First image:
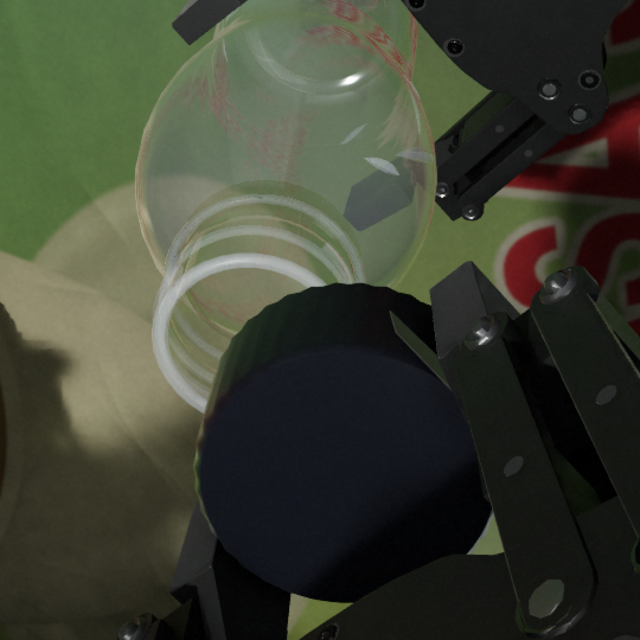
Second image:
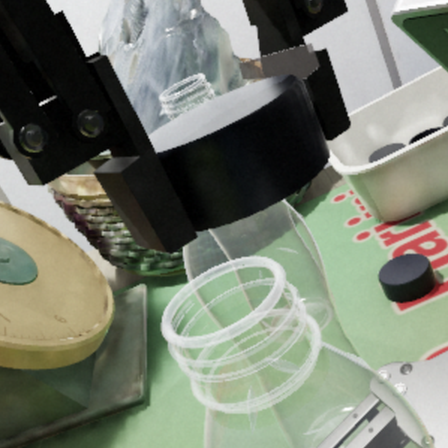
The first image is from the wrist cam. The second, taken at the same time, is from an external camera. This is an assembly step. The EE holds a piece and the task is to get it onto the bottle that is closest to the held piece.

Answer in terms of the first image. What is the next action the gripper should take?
Swing the piece's rear end 4.6° further from the camera, pivoting on its leading end. Shift the piece 1.6 cm to the left and 0.7 cm further from the camera. Then slide it straight on.
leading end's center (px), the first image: (350, 409)
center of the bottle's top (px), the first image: (251, 347)
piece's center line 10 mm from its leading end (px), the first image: (348, 448)
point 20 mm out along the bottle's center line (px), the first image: (235, 421)
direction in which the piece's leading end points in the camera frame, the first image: [0.02, -0.34, 0.94]
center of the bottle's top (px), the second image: (219, 295)
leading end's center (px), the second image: (245, 186)
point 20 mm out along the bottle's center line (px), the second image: (181, 229)
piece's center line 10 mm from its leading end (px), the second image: (227, 146)
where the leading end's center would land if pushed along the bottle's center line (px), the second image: (284, 263)
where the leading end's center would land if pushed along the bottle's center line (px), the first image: (355, 327)
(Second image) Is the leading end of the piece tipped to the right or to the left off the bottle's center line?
left
